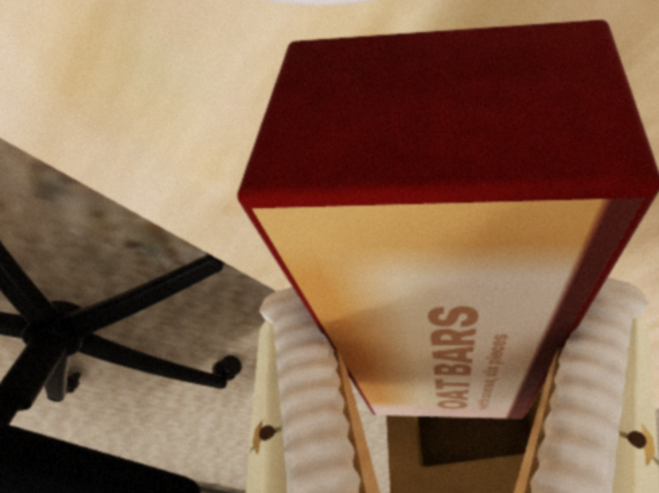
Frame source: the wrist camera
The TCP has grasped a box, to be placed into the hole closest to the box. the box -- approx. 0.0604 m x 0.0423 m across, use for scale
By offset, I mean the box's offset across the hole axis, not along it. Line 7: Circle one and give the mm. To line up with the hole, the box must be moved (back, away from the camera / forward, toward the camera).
Forward, toward the camera, 3.7 mm
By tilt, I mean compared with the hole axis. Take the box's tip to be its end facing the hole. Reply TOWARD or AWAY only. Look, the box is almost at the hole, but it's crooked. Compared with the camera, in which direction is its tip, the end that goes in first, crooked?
AWAY
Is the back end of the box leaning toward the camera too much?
Yes
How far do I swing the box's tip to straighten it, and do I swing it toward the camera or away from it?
13°, toward the camera
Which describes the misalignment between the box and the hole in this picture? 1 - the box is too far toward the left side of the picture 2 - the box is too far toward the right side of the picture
1
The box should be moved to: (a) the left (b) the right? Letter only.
b
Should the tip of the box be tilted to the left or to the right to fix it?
The tip should be tilted to the right.
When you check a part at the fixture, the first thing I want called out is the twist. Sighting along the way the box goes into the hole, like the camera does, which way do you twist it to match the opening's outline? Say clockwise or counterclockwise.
counterclockwise
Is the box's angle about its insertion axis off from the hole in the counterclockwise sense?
No.
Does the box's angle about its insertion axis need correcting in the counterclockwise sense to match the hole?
Yes.
